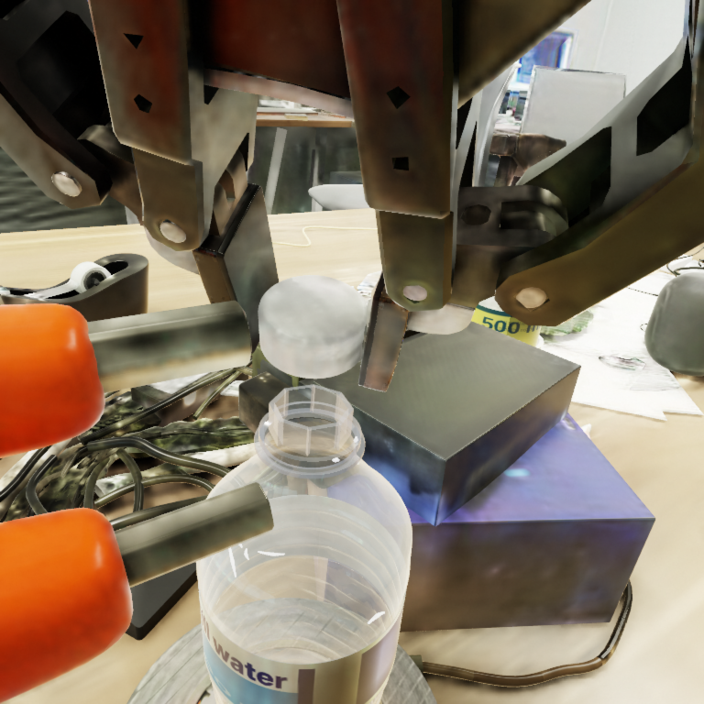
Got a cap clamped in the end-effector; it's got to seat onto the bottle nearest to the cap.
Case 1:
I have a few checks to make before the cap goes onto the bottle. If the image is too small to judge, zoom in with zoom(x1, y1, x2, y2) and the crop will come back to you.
zoom(220, 290, 410, 480)
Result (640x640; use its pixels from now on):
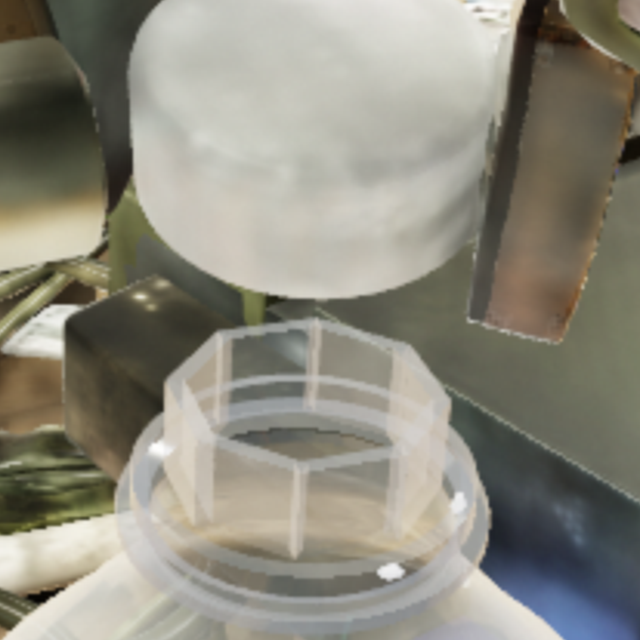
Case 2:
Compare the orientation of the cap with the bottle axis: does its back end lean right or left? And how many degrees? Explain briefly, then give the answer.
Bottom at [314, 168]
10 mm back along its center line: [322, 63]
If it were straight, that would be at [322, 43]
The difference has a component of 1.7 px right
At about 14.19 px/mm, that's 1.7 / 14.19 = 0.1 mm
Its back end leans asin(0.1 / 10) = 1° that way, so its bottom points left
Answer: 1 deg right
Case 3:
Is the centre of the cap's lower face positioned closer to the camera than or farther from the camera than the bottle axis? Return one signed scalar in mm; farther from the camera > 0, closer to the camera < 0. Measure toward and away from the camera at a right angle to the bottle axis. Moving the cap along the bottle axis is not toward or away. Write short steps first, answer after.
Bottom at [314, 168], bottle at [309, 391]
Gap along the axis ≈ 17.7 mm
Pushed straight on, it lands at [301, 371]
Its miss has a component of 19.6 px farther from the camera
Scale that way ≈ 6.99 px/mm
Offset = 19.6 / 6.99 = 2.8 mm
Answer: +2.8
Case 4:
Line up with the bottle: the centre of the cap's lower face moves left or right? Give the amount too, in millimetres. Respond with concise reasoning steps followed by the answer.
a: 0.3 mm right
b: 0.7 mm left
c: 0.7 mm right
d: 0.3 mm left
Bottom at [314, 168], bottle at [309, 391]
Gap along the axis ≈ 17.7 mm
Pushed straight on, it lands at [301, 371]
Its miss has a component of 9.6 px left
Scale that way ≈ 12.97 px/mm
Offset = 9.6 / 12.97 = 0.7 mm
Answer: c
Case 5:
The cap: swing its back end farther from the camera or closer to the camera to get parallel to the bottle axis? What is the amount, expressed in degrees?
16 deg farther
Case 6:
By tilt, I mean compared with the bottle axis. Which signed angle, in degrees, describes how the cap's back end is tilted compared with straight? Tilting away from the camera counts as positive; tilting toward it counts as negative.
-16°
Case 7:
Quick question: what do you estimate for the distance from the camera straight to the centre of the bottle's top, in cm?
14.5 cm
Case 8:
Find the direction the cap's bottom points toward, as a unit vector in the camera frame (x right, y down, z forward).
[-0.11, 0.72, 0.68]
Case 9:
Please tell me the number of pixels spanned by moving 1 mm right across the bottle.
13.1
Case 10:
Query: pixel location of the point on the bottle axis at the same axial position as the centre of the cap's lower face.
[323, 186]
